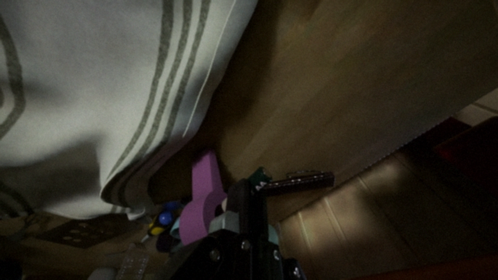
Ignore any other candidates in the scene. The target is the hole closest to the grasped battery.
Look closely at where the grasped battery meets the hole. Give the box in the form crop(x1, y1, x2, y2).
crop(200, 150, 300, 250)
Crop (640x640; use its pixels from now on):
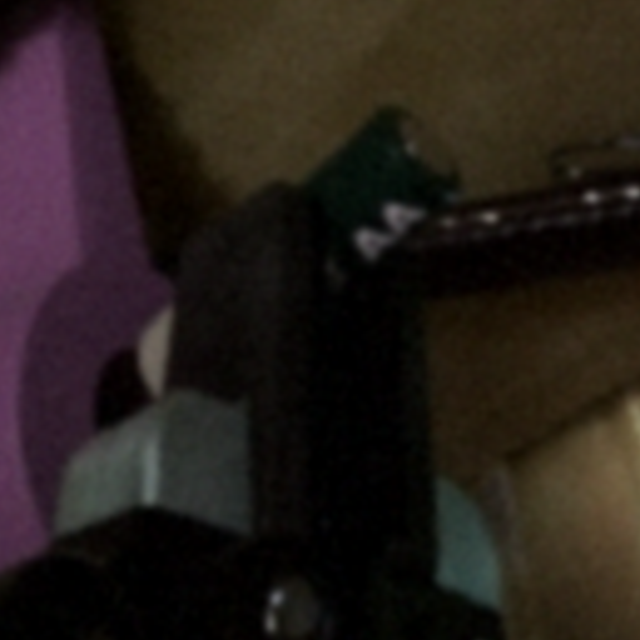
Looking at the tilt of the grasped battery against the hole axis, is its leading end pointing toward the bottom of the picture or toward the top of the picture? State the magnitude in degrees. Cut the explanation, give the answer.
15° down
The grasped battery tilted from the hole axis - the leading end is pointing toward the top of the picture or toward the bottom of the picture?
Down
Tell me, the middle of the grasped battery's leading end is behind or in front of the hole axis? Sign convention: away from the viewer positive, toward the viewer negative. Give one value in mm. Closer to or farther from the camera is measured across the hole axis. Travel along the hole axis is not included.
-3.0
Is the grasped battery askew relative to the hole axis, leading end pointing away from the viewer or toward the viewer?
Away
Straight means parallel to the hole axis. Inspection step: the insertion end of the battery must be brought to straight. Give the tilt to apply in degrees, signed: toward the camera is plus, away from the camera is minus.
4°
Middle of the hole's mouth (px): [143, 418]
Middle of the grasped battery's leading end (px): [171, 376]
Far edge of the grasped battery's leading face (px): [201, 363]
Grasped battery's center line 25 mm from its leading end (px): [290, 268]
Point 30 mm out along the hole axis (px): [313, 349]
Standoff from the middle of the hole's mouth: 9.2 mm
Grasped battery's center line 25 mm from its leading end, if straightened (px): [318, 314]
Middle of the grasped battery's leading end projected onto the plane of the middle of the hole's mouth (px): [122, 397]
